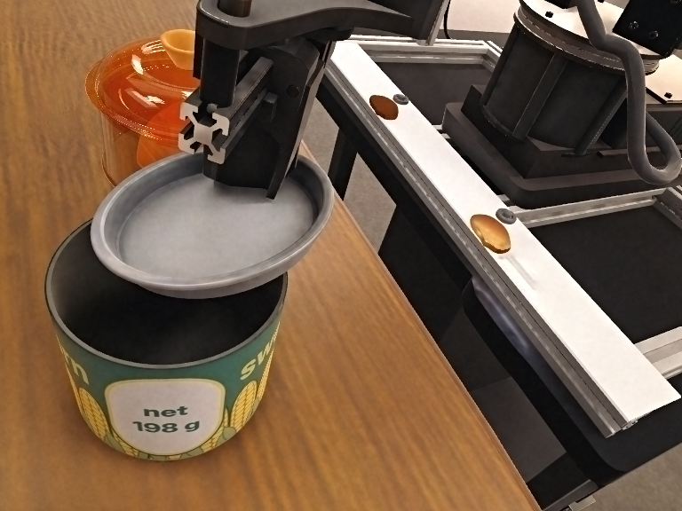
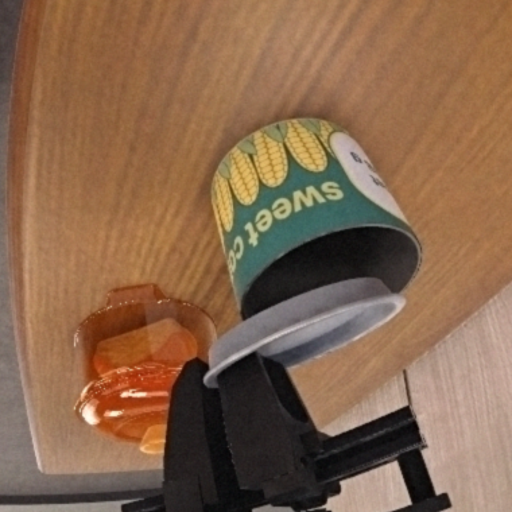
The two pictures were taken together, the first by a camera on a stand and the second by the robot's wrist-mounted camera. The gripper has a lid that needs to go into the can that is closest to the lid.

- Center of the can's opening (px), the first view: [175, 271]
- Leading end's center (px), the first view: [221, 225]
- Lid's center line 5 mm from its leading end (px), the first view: [217, 211]
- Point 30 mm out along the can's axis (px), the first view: [173, 189]
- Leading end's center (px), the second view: [297, 323]
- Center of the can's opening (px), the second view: [334, 289]
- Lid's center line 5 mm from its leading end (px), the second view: [303, 337]
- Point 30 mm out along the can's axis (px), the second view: [365, 368]
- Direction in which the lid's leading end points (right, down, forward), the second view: [-0.36, -0.88, 0.30]
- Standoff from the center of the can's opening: 10 mm
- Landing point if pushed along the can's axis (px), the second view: [288, 298]
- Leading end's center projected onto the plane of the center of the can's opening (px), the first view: [219, 248]
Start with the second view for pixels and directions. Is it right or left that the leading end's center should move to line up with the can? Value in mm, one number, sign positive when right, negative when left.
15
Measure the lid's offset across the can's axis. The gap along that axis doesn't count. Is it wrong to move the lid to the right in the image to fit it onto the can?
No
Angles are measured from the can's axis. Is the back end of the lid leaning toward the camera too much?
No
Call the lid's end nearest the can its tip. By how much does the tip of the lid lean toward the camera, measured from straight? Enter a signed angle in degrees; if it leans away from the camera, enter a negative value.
15.2°
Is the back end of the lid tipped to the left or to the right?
right
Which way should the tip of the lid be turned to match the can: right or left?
Right
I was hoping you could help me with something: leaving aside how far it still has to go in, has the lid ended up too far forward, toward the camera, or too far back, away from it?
forward
